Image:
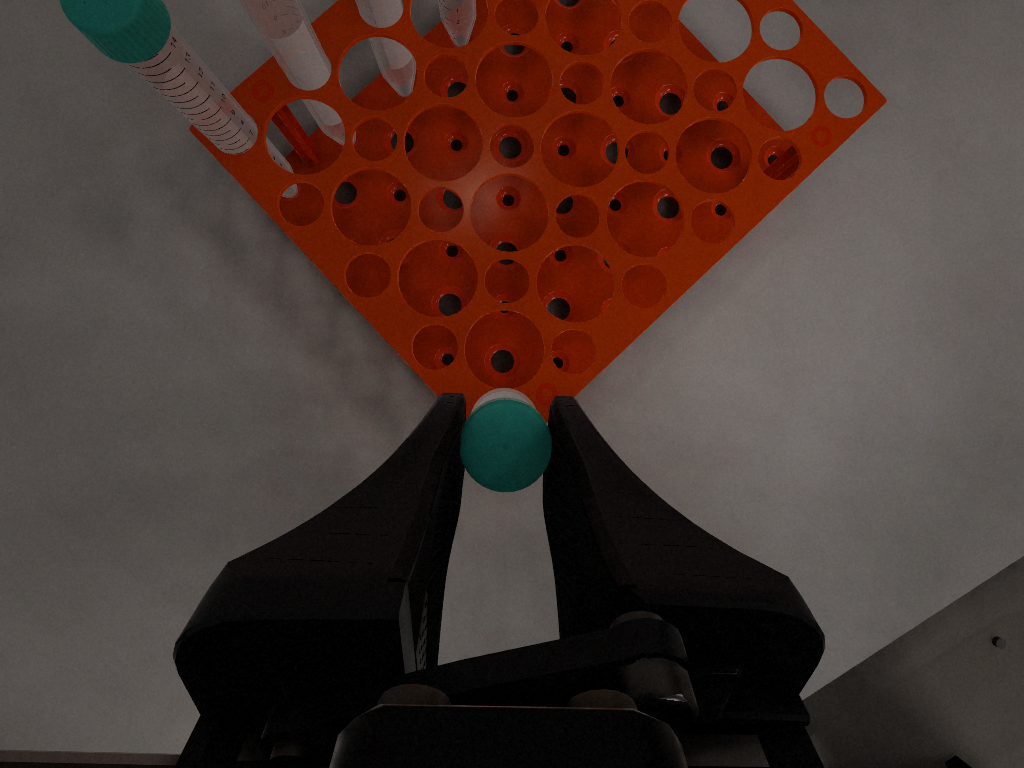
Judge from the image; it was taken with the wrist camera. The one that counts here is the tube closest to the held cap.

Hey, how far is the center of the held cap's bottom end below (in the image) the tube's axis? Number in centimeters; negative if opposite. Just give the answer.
0.46

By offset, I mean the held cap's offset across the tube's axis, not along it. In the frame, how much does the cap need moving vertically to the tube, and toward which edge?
4.6 mm, toward the top edge

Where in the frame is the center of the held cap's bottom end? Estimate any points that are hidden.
(505,442)

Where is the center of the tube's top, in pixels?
(504,422)

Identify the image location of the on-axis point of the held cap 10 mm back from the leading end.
(505,446)

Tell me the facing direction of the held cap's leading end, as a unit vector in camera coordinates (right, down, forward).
[-0.02, 0.03, 1.00]

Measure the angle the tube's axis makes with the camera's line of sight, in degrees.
2

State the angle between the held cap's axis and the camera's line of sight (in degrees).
5

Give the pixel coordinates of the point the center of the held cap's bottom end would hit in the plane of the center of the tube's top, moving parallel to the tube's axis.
(505,441)
